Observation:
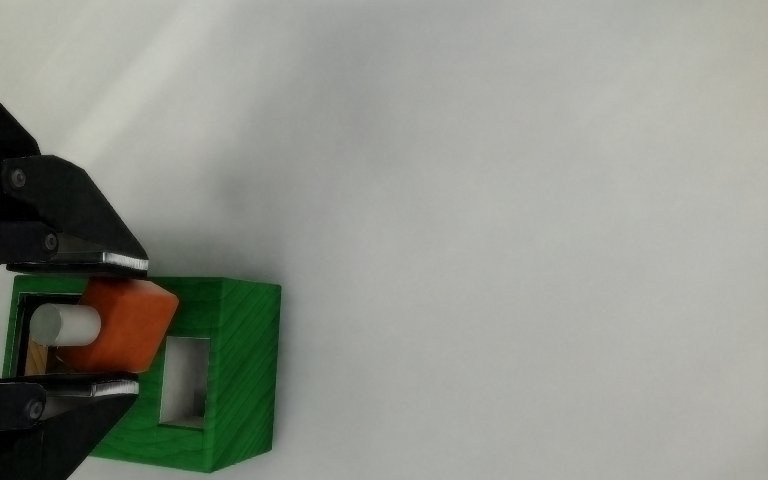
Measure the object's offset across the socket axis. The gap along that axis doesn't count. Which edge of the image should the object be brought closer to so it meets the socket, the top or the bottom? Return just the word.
bottom

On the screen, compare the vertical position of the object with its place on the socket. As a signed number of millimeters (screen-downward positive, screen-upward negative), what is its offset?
-16.5 mm

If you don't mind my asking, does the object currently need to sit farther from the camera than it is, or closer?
closer

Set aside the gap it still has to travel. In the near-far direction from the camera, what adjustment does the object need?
Move it nearer the camera.

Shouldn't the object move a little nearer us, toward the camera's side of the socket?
Yes

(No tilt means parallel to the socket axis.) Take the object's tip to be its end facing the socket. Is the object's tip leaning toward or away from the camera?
It's leaning away from the camera.

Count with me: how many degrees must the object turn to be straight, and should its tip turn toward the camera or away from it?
3 degrees, toward the camera.

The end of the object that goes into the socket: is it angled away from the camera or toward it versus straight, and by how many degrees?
Away from the camera, 3°

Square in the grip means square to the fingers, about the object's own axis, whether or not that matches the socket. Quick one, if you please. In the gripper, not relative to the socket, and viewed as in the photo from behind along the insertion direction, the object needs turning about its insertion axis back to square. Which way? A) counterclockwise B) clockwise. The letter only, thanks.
A

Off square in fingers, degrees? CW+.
+25°

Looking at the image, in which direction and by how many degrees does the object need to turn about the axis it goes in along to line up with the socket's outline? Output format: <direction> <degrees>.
counterclockwise 24

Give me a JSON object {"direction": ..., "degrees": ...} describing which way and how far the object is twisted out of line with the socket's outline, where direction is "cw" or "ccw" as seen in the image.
{"direction": "cw", "degrees": 24}

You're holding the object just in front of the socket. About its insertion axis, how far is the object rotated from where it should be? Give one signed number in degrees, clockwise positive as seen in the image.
+24°
